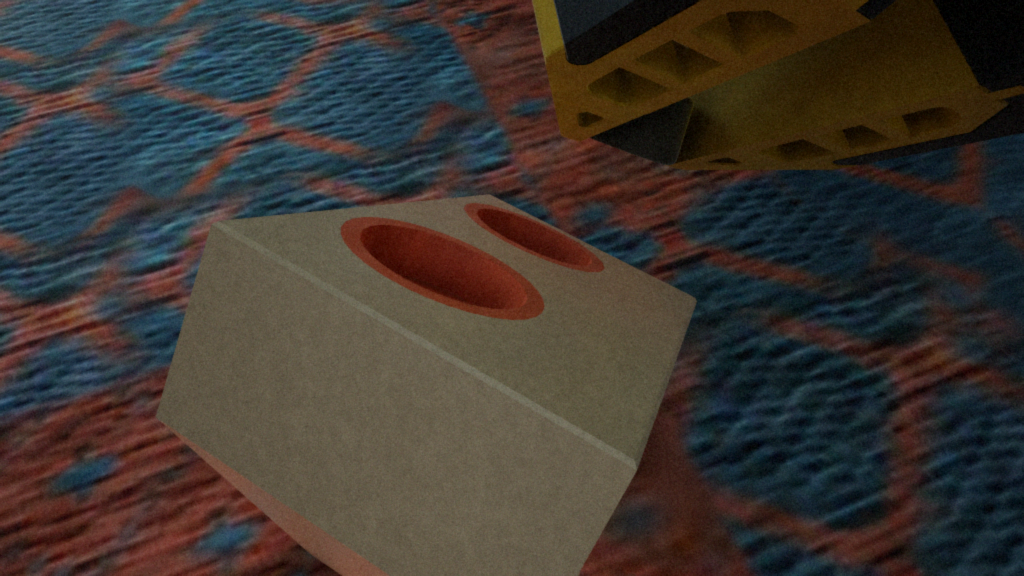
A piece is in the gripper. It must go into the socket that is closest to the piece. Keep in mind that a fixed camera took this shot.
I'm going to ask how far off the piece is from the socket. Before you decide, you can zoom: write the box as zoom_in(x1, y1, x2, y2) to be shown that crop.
zoom_in(390, 50, 680, 340)
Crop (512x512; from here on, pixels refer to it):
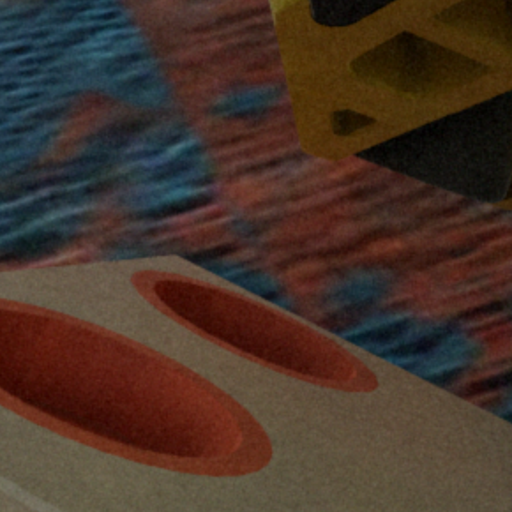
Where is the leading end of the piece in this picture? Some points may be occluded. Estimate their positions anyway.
(399, 168)
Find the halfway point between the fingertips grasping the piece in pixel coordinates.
(388, 133)
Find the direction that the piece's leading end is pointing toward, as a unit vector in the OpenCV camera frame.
[-0.33, 0.90, 0.29]
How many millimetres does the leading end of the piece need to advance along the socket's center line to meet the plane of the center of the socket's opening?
24 mm
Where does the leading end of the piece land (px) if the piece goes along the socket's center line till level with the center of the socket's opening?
(316, 346)
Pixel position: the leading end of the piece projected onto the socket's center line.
(339, 143)
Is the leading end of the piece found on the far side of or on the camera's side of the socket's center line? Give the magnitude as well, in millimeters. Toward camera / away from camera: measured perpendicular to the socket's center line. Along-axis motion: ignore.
Far side, 5 mm
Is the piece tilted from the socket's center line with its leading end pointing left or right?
Right
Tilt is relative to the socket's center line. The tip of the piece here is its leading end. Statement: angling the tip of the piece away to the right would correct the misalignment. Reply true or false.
false
